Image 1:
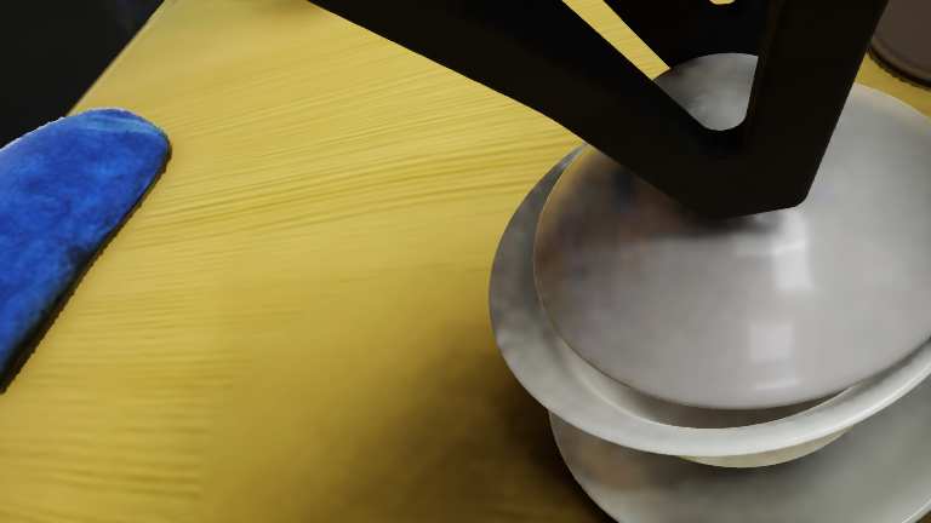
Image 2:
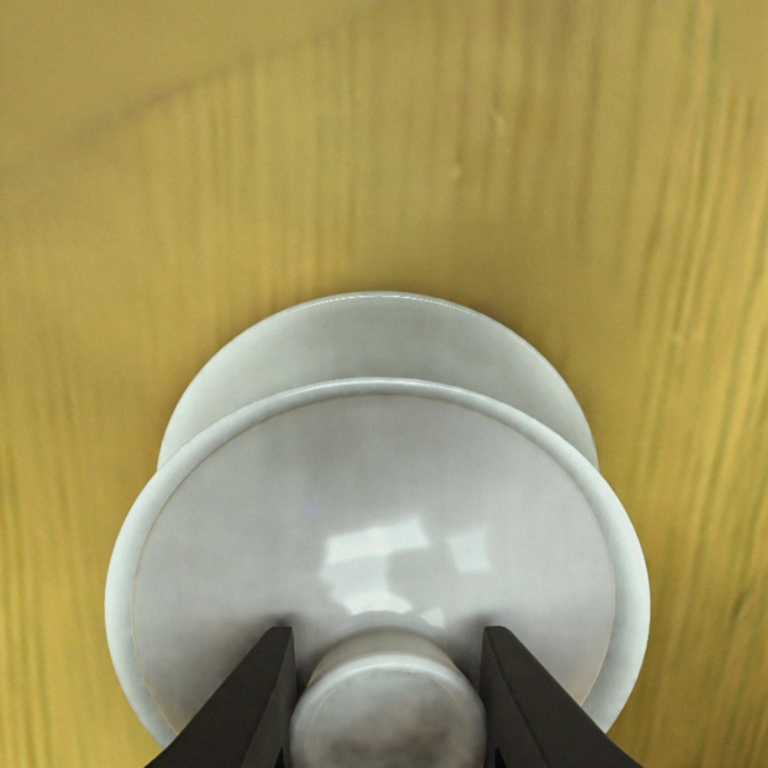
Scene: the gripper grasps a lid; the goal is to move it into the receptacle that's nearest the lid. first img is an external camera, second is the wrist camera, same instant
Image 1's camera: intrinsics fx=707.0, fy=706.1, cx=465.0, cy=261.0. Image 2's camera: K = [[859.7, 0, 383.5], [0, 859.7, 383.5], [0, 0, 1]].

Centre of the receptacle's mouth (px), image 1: (703, 237)
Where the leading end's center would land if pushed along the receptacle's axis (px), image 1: (733, 234)

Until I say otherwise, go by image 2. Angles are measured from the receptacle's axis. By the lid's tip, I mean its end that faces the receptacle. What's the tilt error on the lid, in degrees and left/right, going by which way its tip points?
3° left
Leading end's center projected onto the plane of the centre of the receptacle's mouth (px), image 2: (376, 604)
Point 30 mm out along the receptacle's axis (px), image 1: (667, 116)

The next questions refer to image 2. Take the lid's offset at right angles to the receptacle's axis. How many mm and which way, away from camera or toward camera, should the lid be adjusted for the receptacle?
5.4 mm away from the camera.
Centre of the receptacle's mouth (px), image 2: (376, 633)
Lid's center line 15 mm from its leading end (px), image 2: (382, 677)
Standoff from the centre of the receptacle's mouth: 3.1 mm
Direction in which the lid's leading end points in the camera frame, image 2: [-0.06, -0.31, 0.95]
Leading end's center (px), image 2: (376, 616)
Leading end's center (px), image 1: (730, 223)

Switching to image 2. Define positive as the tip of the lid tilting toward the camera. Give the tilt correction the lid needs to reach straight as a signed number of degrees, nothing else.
2

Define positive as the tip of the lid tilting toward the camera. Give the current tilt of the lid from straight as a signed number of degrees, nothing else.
-2
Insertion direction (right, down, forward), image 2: [-0.01, -0.34, 0.94]
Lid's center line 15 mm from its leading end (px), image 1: (718, 167)

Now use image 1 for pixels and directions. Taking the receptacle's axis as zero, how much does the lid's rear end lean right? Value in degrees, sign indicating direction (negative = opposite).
+1
